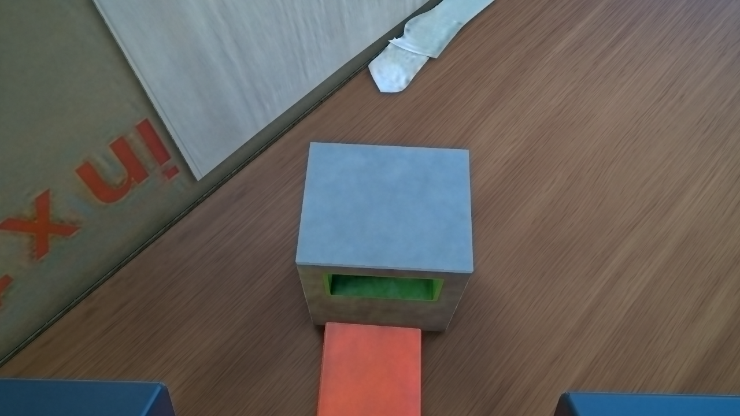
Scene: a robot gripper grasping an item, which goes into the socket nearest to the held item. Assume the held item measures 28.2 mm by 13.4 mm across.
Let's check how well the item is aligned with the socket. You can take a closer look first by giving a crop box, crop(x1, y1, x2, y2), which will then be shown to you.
crop(270, 166, 520, 416)
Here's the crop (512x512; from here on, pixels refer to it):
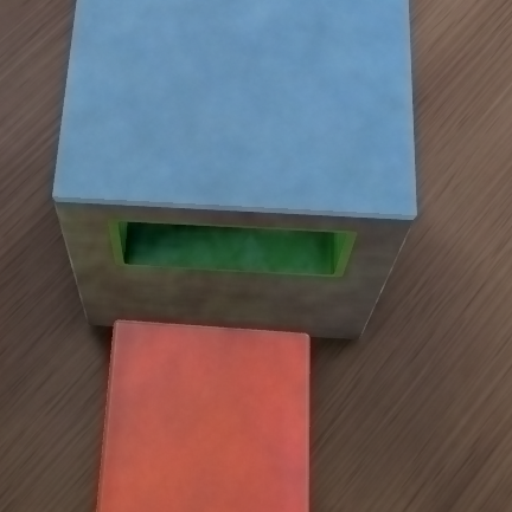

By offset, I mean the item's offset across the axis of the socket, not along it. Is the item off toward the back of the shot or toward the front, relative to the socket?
Toward the back

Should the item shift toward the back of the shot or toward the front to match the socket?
Toward the front

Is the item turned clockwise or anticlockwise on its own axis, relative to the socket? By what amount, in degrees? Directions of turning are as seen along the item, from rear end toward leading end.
clockwise, 4°
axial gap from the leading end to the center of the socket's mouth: 13.1 mm
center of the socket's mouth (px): [230, 249]

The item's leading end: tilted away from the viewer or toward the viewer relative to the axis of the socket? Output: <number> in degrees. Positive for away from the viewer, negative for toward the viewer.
1
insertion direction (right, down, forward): [0.05, -0.88, 0.47]

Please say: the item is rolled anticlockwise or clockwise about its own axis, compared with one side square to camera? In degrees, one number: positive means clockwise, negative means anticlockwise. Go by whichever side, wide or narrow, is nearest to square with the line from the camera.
4
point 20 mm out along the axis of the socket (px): [224, 381]
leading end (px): [209, 339]
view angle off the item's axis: 73°
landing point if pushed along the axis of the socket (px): [213, 255]
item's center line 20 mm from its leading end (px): [202, 479]
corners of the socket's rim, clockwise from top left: [117, 221], [347, 233], [333, 275], [124, 264]
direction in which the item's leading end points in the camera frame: [0.05, -0.87, 0.49]
